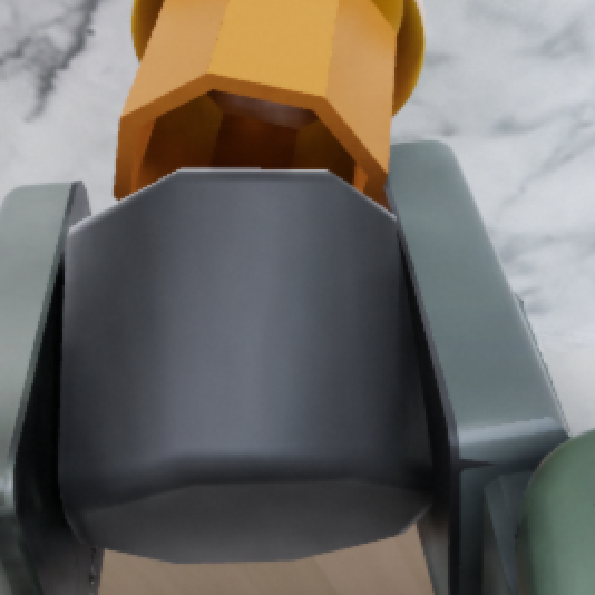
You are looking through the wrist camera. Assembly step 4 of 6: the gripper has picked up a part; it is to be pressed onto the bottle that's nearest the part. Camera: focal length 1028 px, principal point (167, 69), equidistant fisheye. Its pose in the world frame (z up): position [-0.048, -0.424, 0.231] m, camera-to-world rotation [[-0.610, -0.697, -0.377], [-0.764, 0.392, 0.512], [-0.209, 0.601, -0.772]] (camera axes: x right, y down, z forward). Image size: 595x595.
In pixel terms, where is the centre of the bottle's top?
(245, 186)

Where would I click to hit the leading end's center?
(236, 252)

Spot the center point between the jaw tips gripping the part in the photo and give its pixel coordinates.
(243, 260)

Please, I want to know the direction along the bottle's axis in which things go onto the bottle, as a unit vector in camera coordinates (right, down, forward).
[0.21, -0.60, 0.77]

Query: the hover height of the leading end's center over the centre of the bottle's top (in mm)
4 mm

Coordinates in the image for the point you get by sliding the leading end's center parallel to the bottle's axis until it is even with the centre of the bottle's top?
(245, 213)

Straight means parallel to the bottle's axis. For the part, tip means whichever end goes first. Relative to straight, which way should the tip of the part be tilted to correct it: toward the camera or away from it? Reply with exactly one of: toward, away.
away

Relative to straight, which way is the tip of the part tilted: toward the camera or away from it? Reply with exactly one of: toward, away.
toward

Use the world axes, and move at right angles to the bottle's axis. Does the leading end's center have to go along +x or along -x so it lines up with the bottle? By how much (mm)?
+x, 2 mm

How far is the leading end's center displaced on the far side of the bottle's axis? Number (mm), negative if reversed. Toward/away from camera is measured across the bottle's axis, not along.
3

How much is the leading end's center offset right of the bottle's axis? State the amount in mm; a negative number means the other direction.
0

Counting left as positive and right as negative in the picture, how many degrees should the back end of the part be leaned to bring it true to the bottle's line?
14.0°

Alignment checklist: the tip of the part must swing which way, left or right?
right

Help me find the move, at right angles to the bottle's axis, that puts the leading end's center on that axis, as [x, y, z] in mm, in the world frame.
[2.4, -1.7, 0.0]

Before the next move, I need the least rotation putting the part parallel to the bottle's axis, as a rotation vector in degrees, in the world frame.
[-2, 18, 0]

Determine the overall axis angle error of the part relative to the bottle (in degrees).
18.0 degrees

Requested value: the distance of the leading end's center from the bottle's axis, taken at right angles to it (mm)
3 mm
